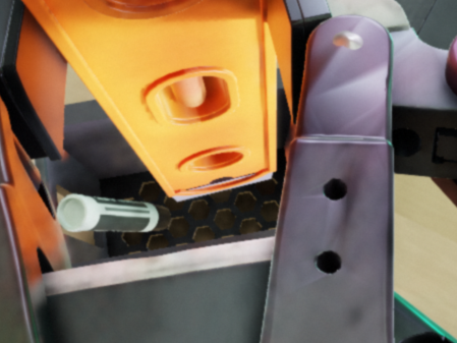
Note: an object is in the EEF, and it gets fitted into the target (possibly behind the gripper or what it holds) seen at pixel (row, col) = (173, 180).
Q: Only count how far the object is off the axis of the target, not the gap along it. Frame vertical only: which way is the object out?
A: Toward the bottom

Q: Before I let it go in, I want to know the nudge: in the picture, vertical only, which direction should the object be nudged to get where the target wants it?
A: Up

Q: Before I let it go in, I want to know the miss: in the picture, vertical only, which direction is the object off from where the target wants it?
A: Down

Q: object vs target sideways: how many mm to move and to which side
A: 19.2 mm, left

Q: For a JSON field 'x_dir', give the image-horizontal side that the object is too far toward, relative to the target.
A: right
